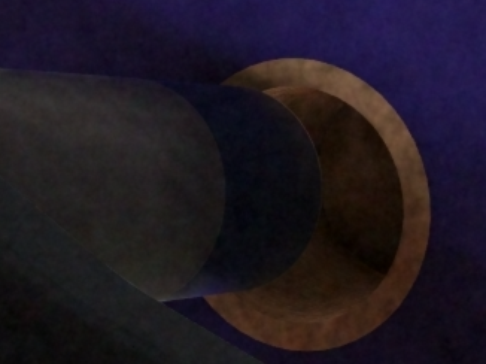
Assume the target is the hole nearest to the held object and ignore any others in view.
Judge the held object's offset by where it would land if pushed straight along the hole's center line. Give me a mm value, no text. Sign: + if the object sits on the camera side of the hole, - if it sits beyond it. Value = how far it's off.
-3.0
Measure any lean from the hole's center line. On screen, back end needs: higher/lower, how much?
Lower, 5°
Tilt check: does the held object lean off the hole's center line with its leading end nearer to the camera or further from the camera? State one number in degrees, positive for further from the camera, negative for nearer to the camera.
0
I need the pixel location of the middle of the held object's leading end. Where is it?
(234, 188)
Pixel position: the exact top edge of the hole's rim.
(269, 88)
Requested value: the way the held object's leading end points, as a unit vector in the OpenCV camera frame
[0.49, 0.06, 0.87]
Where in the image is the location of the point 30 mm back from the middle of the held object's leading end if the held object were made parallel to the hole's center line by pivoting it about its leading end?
(91, 216)
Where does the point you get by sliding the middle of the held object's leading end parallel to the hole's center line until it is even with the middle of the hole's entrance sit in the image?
(267, 181)
